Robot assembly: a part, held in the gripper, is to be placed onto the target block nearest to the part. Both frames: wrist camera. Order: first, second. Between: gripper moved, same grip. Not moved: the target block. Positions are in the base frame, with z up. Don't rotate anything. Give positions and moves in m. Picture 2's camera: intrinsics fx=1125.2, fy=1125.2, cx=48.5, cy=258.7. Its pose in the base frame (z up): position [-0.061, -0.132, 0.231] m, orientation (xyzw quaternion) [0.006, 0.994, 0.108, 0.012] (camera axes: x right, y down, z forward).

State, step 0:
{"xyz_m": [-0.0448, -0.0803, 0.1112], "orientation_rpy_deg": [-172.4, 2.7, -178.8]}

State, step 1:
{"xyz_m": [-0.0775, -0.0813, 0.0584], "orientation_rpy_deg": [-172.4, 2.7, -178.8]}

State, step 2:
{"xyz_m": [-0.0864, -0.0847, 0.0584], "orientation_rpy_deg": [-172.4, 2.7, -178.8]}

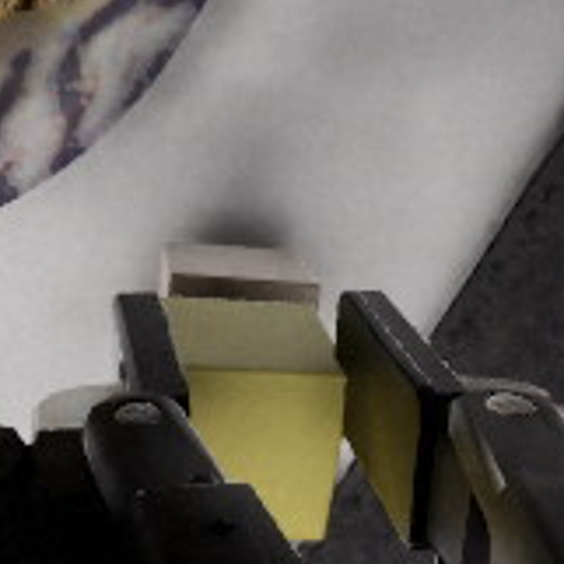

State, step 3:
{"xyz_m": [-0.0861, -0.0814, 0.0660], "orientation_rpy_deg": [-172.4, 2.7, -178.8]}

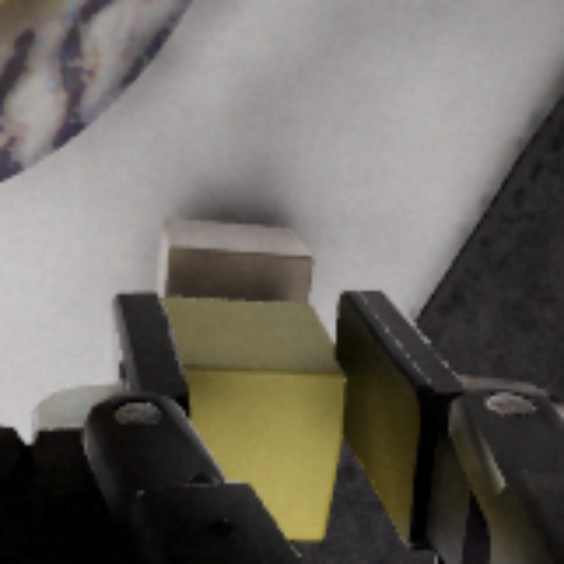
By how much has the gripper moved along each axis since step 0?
[-0.0413, -0.0011, -0.0452]
